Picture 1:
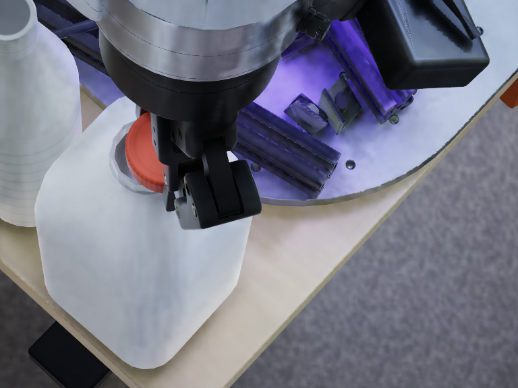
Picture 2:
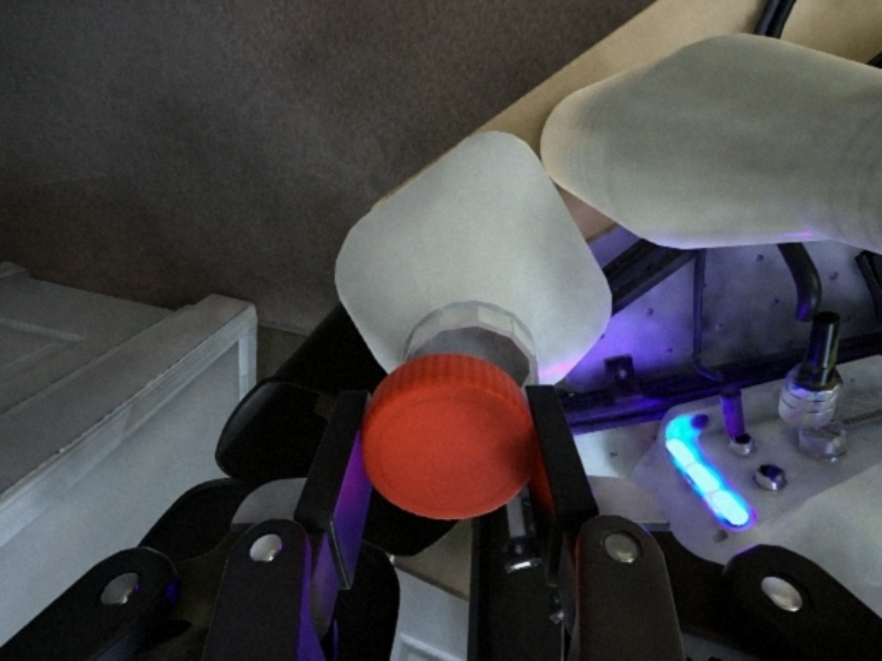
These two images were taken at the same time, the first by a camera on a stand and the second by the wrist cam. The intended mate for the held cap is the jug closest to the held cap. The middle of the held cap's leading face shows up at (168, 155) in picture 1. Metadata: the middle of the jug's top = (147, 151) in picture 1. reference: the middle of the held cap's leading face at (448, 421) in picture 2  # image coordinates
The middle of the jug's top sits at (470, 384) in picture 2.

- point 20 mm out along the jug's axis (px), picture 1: (147, 137)
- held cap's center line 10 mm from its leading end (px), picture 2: (447, 448)
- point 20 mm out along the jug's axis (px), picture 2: (468, 438)
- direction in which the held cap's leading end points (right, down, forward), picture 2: [0.03, -0.41, 0.91]
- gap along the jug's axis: 3.3 mm
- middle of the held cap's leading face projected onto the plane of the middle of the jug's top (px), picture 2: (449, 413)
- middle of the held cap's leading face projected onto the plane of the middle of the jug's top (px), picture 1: (168, 157)

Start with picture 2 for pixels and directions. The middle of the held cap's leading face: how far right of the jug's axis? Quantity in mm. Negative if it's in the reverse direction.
-4.7

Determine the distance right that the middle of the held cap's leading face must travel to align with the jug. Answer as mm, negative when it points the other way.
4.7

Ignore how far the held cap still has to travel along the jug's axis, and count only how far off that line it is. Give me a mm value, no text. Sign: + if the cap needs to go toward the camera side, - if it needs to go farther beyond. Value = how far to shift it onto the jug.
9.2

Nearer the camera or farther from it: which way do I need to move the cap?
Nearer the camera.

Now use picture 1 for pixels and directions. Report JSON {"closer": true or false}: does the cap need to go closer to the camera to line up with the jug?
{"closer": false}

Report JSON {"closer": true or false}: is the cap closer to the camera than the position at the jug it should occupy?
{"closer": true}
